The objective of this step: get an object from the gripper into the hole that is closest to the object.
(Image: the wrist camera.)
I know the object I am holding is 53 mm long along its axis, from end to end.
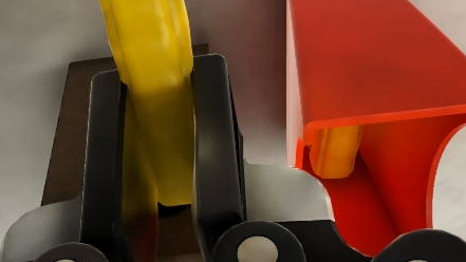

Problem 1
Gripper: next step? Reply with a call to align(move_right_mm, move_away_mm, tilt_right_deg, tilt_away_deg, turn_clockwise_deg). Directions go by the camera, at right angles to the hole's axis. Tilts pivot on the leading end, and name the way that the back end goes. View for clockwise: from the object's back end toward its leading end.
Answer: align(-5.5, 5.2, 0, -5, 0)
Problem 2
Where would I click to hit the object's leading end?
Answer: [184, 190]
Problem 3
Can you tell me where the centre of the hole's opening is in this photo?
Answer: [159, 195]
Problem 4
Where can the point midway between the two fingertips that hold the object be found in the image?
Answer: [167, 103]
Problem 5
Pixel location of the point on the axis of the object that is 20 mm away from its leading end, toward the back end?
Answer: [166, 111]
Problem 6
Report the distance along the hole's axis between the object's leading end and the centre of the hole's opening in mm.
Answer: 5 mm
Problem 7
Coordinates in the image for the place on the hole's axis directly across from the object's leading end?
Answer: [154, 179]
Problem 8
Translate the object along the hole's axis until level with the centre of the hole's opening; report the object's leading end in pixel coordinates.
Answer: [187, 206]
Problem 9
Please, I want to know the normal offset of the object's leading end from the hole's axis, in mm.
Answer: 8
